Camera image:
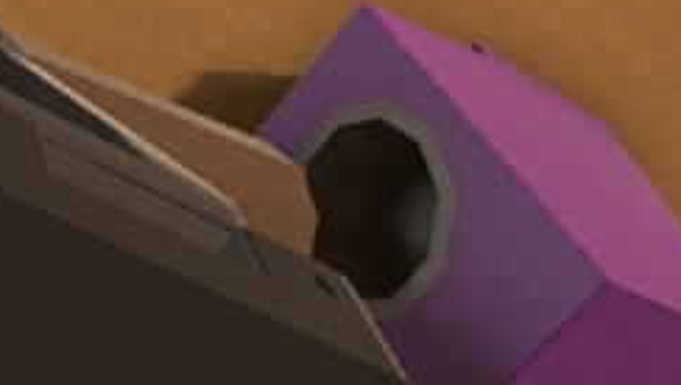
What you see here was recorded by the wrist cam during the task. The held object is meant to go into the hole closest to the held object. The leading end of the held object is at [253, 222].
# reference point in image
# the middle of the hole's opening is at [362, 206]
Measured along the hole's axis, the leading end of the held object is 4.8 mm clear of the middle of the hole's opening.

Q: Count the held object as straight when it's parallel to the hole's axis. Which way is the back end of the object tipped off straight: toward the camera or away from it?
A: The back end is tipped toward the camera.
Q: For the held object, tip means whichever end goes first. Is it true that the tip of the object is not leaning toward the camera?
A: Yes
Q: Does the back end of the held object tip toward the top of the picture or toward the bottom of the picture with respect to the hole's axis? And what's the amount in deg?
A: 0°
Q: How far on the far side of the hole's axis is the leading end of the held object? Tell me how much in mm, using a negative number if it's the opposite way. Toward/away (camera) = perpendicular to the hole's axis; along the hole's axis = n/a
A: 24
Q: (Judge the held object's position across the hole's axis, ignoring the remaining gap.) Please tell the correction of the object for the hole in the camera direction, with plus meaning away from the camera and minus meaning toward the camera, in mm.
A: -24 mm
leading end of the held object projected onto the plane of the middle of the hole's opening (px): [270, 229]
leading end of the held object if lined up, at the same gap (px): [344, 198]
